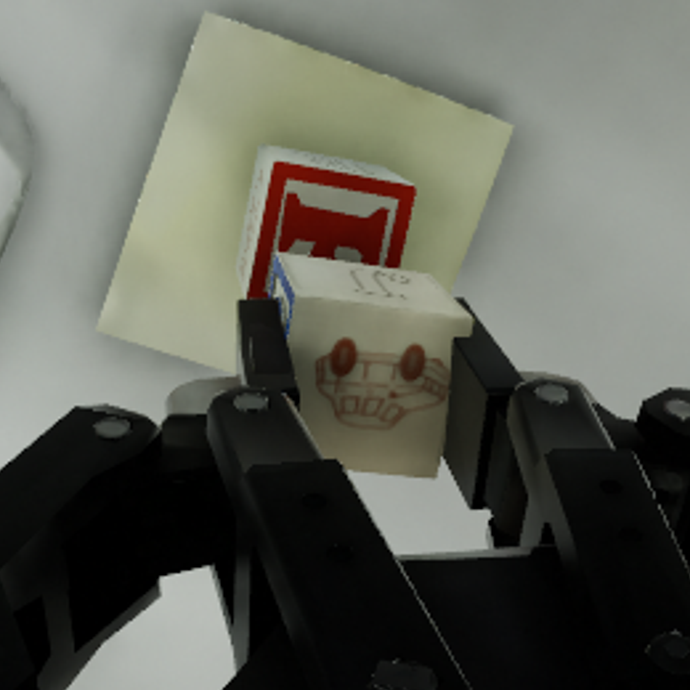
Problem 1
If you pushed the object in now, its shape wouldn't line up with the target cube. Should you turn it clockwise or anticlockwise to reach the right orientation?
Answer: Turn it clockwise.

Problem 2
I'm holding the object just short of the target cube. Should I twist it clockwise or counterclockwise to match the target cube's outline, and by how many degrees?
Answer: Clockwise, 2 degrees.

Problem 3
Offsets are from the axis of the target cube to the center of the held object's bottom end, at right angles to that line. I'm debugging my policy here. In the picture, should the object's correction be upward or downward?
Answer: Upward

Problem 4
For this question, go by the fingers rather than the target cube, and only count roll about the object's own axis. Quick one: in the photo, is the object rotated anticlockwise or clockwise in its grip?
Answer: It's rotated clockwise in its grip.

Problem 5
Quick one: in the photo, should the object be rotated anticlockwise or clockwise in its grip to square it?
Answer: It should be rotated anticlockwise in its grip.
